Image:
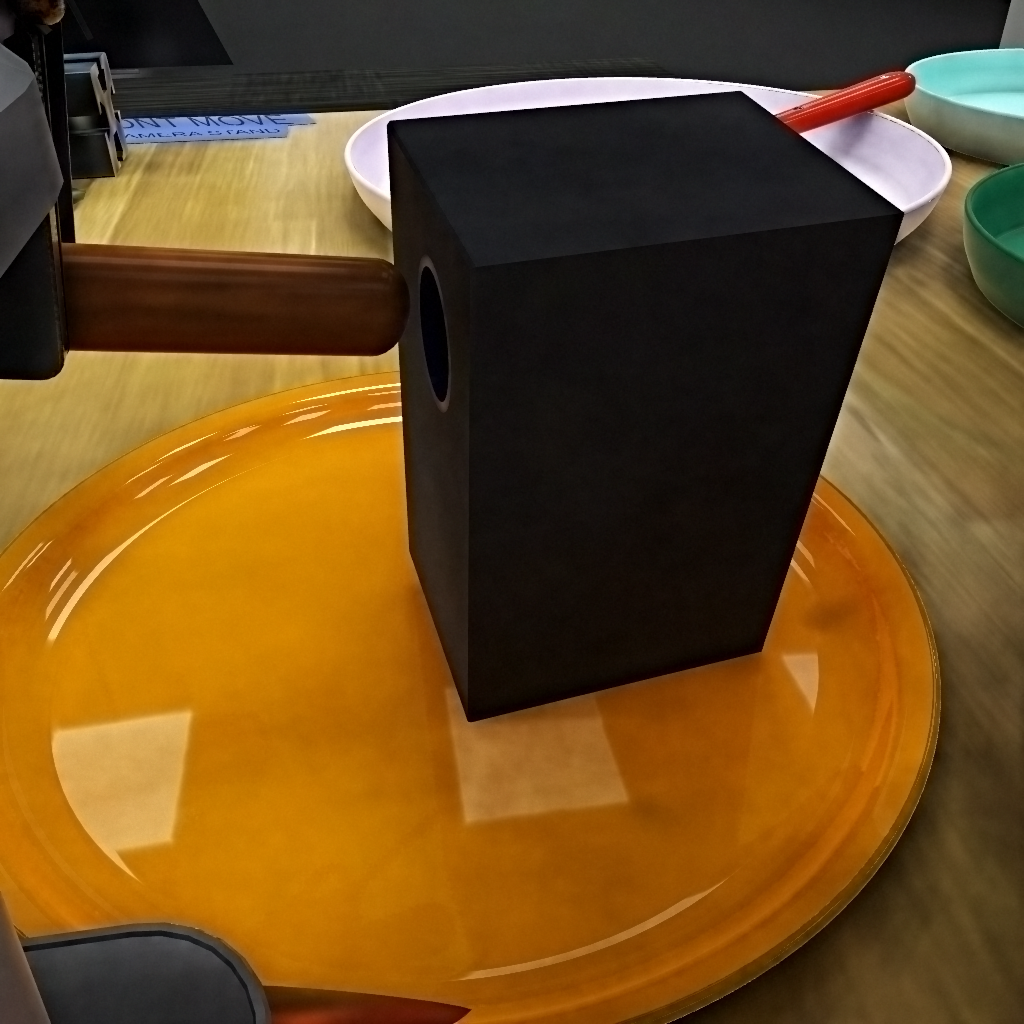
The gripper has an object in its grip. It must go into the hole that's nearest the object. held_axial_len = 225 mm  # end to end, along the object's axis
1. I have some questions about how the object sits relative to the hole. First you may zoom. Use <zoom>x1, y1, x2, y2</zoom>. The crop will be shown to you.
<zoom>0, 0, 580, 580</zoom>
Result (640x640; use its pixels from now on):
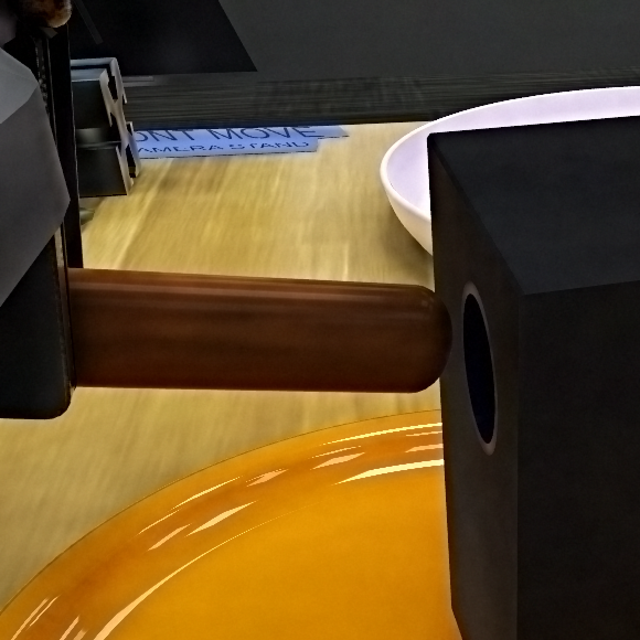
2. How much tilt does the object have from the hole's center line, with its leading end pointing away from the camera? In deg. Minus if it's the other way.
2
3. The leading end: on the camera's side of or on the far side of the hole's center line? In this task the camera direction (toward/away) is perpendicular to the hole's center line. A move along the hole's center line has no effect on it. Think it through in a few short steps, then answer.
Leading end at (451, 341), hole at (478, 370)
Gap along the axis ≈ 3.4 mm
Pushed straight in, it lands at (478, 337)
Its miss has a component of 5.2 px towards the camera
Scale that way ≈ 1.62 px/mm
Offset = 5.2 / 1.62 = 3.2 mm
Answer: Camera's side
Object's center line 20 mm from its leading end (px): (283, 333)
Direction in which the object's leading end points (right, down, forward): [0.95, -0.02, 0.32]
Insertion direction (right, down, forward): [0.95, -0.18, 0.25]
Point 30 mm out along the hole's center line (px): (235, 405)
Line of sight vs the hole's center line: 78°
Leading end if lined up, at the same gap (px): (452, 374)
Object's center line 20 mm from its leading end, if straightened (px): (286, 363)
